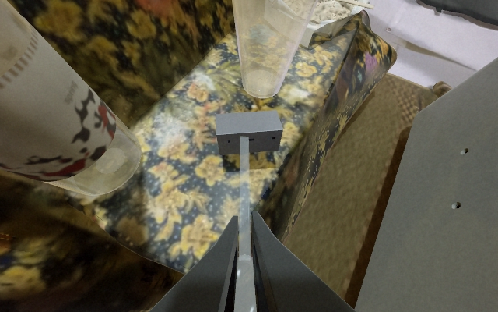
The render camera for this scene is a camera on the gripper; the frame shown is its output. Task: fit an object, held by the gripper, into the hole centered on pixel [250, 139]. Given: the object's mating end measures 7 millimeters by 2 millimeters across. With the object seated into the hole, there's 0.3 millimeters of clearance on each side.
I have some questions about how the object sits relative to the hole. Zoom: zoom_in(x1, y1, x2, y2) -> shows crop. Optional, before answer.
zoom_in(180, 110, 280, 210)
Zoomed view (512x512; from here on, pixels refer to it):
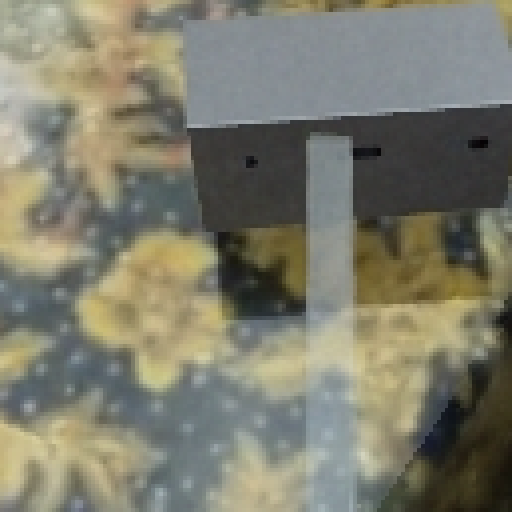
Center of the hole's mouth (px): (359, 153)
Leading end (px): (330, 136)
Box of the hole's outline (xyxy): [336, 146, 382, 160]
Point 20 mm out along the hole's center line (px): (376, 249)
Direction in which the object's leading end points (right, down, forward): [-0.02, -0.88, 0.48]
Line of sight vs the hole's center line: 47°
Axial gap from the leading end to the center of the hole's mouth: 2.9 mm
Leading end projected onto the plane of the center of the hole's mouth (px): (328, 123)
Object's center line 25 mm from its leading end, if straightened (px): (350, 265)
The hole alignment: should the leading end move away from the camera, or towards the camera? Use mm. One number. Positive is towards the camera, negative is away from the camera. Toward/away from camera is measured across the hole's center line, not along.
-7.8
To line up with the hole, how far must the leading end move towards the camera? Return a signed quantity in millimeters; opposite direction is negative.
-7.8
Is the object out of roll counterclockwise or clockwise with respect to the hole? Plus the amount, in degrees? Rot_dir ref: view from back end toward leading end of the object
Can't tell exactly from this view: somewhere between 27° clockwise and 5° counterclockwise. A closer look or another angle would help.
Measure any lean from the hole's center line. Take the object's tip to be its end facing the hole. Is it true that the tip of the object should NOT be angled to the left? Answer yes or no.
no
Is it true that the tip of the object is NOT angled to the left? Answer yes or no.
yes
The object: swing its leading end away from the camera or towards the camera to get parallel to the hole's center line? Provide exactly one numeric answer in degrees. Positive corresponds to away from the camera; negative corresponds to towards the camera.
+9
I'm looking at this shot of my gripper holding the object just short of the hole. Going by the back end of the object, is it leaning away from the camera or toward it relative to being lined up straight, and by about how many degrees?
Away from the camera, 9°
